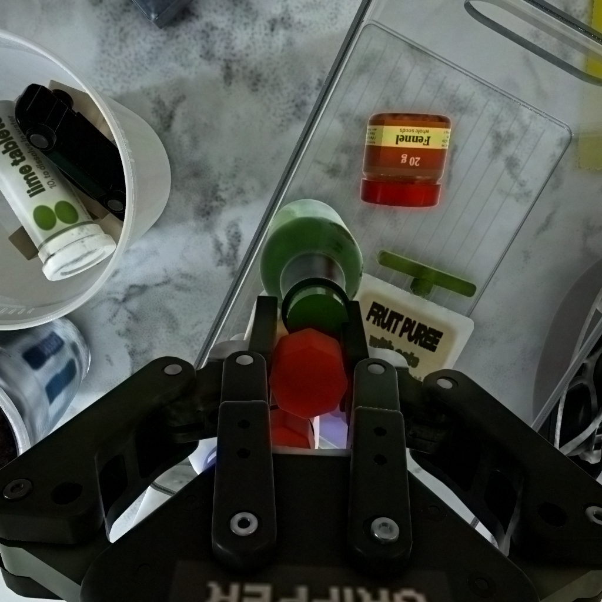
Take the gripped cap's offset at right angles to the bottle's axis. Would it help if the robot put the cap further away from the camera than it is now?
No
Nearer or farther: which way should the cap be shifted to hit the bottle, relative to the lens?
Nearer
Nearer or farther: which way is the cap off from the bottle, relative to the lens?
Farther
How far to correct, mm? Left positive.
-4.3 mm
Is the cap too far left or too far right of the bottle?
left
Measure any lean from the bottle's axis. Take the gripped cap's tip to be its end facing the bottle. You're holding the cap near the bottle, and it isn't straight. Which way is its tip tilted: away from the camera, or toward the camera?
toward
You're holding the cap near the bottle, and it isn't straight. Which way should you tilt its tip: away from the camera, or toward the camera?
away
